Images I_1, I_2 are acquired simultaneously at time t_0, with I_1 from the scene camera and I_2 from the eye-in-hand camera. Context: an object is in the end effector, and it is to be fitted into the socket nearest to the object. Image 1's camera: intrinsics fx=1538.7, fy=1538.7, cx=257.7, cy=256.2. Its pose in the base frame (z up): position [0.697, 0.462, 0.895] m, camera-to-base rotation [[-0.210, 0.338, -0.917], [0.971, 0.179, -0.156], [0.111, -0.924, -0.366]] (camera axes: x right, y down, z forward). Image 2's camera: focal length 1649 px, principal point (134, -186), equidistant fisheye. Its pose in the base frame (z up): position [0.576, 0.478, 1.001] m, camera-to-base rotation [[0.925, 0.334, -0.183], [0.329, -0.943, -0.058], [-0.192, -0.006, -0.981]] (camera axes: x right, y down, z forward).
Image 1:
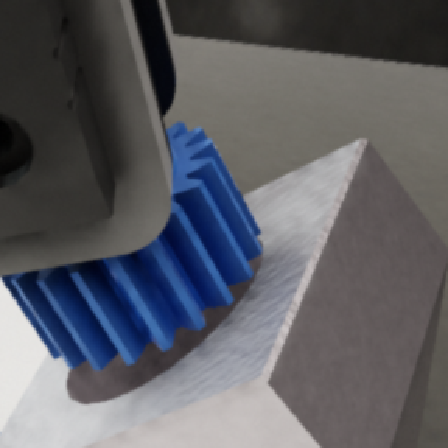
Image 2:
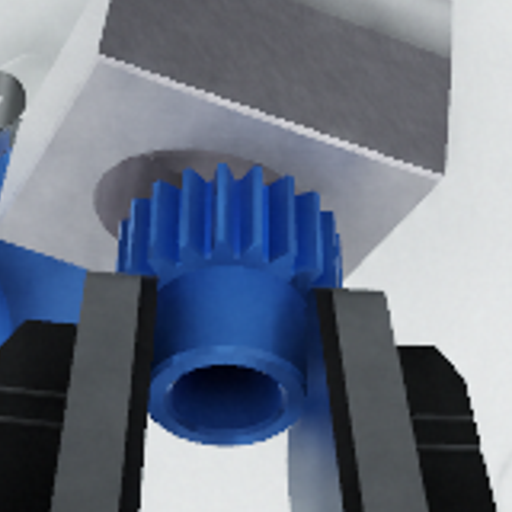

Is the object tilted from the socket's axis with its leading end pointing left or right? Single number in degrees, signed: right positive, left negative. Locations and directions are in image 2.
-6
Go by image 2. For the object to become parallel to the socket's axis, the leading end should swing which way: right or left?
right
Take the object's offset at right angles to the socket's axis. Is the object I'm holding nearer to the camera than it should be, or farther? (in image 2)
It's nearer than it should be.
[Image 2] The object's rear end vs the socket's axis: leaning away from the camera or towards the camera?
towards
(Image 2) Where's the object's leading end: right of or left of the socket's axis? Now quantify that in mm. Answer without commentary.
2.9 mm right
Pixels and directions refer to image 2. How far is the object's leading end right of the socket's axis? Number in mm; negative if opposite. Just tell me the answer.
2.9
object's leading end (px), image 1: (153, 286)
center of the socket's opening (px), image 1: (163, 315)
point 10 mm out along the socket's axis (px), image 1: (98, 237)
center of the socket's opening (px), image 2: (204, 215)
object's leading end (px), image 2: (229, 241)
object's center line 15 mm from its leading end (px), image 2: (227, 356)
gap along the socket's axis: 4.1 mm
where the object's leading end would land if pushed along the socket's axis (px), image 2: (234, 208)
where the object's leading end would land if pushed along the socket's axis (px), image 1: (179, 318)
